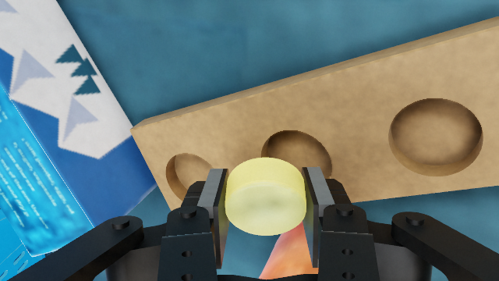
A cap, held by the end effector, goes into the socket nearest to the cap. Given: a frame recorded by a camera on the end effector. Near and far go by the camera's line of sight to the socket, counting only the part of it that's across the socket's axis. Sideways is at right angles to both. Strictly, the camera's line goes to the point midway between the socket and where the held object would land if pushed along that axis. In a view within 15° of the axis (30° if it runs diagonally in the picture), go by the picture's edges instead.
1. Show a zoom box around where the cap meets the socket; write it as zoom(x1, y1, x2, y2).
zoom(190, 50, 360, 220)
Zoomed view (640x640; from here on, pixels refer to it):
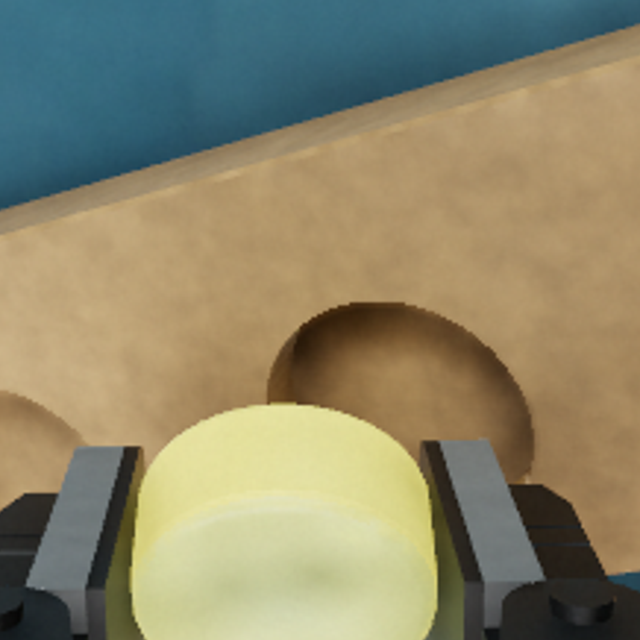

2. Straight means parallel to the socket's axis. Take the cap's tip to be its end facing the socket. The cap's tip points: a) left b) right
a

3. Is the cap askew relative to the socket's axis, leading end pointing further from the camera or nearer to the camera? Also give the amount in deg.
nearer, 3°

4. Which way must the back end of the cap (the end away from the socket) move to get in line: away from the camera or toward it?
Toward it
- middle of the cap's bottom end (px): (284, 503)
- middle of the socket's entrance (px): (395, 427)
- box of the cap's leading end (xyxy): [139, 397, 430, 599]
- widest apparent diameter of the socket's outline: 280 px
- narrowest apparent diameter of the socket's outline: 228 px
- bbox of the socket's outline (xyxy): [266, 301, 533, 545]
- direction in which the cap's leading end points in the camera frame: [0.03, -0.65, 0.76]
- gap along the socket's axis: 19.0 mm
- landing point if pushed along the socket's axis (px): (344, 413)
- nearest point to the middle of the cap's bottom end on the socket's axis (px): (339, 519)
